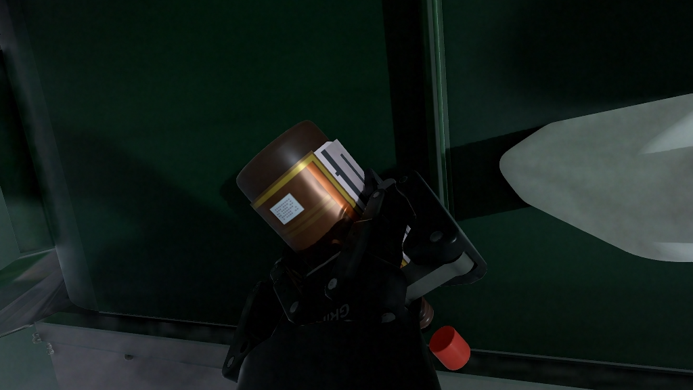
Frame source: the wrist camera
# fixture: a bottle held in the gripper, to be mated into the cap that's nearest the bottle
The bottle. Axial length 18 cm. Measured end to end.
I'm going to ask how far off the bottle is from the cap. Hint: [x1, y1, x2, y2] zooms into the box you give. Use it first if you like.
[370, 280, 470, 380]
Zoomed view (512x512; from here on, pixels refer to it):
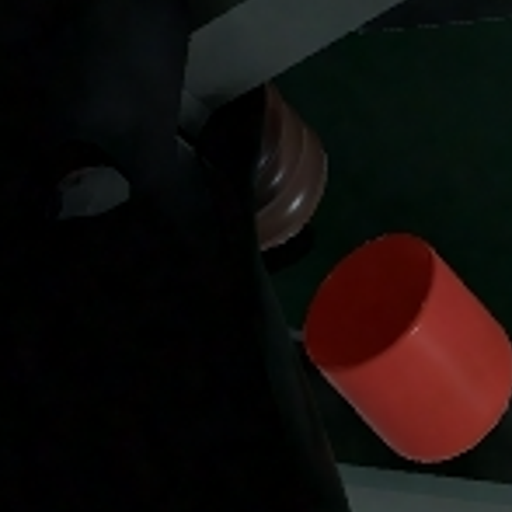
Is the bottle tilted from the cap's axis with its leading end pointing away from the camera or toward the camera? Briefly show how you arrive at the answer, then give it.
If it were straight, the bottle would be seen about 64° from end-on
It's seen about 50° from end-on
Its rear end leans 64 - 50 = 14° toward the camera, so its leading end points away from the camera
Answer: Away
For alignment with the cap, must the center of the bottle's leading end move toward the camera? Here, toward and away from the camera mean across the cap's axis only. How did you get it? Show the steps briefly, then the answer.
Leading end at (267, 190), cap at (367, 298)
Gap along the axis ≈ 28.3 mm
Pushed straight in, it lands at (387, 324)
Its miss has a component of 32.9 px toward the camera
Scale that way ≈ 3.74 px/mm
Offset = 32.9 / 3.74 = 8.8 mm
Answer: No
